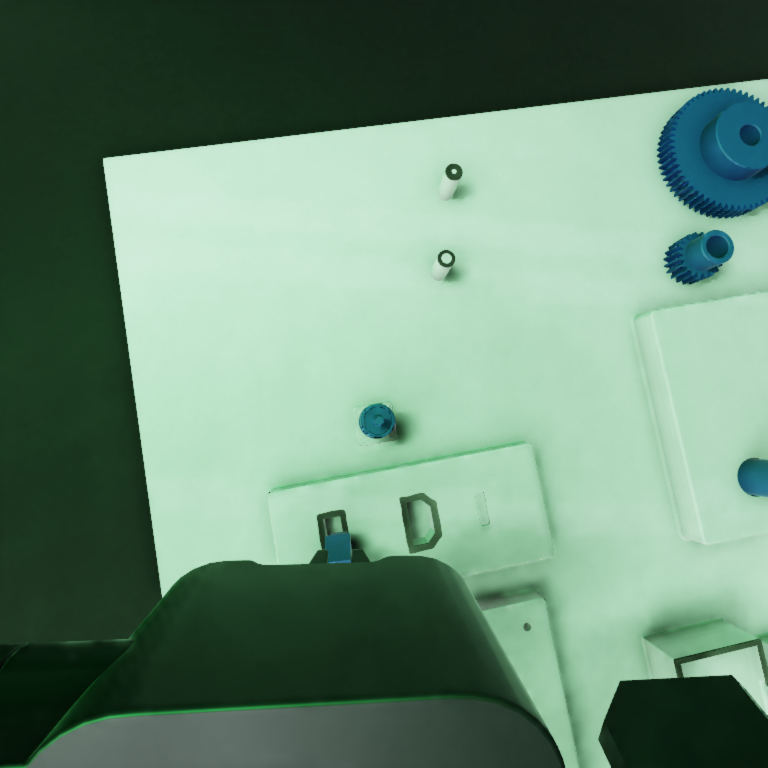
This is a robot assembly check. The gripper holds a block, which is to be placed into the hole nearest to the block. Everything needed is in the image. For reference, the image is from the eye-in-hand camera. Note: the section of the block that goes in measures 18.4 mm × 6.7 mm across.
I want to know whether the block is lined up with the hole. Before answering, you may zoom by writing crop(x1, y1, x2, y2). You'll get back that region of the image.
crop(290, 490, 410, 610)
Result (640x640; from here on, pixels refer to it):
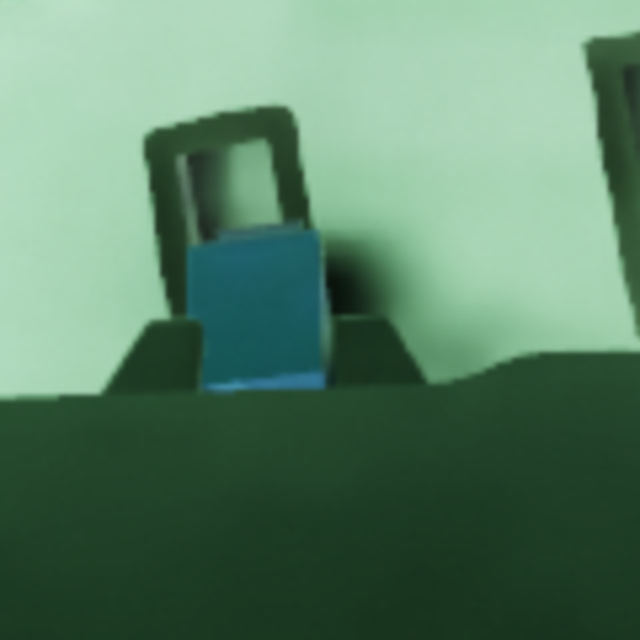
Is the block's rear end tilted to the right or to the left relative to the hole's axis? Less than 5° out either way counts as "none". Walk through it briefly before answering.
Leading end at (273,344)
10 mm back along its center line: (269,384)
If it were straight, that would be at (271,382)
The difference has a component of 1.8 px to the left
At about 13.77 px/mm, that's 1.8 / 13.77 = 0.1 mm
Its rear end leans asin(0.1 / 10) = 1° that way, so its leading end points to the right
So: none
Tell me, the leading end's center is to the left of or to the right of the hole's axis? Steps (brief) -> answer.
Leading end at (273,344), hole at (241,271)
Gap along the axis ≈ 3.1 mm
Pushed straight in, it lands at (274,334)
Its miss has a component of 33.0 px to the right
Scale that way ≈ 12.84 px/mm
Offset = 33.0 / 12.84 = 2.6 mm
So: right
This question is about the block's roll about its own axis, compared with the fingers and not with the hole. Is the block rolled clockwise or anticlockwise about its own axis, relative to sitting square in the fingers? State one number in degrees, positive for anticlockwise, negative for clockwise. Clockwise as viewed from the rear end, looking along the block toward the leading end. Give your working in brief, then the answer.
Across its leading end, its midline runs from (230,351) to (316,338)
Square in the fingers, that would run from (230,346) to (317,343)
So it's rolled about 6° anticlockwise
So: 6
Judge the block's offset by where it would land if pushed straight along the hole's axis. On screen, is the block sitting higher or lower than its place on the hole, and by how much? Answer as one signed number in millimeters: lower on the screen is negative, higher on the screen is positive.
-4.8 mm
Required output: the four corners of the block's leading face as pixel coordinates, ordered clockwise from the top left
(217,230), (303,218), (330,460), (243,472)
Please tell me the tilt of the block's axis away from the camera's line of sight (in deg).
16°
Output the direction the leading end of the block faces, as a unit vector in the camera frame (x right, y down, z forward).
[-0.06, 0.08, 0.99]
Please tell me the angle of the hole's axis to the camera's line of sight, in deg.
13°
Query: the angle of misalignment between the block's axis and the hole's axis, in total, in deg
1°
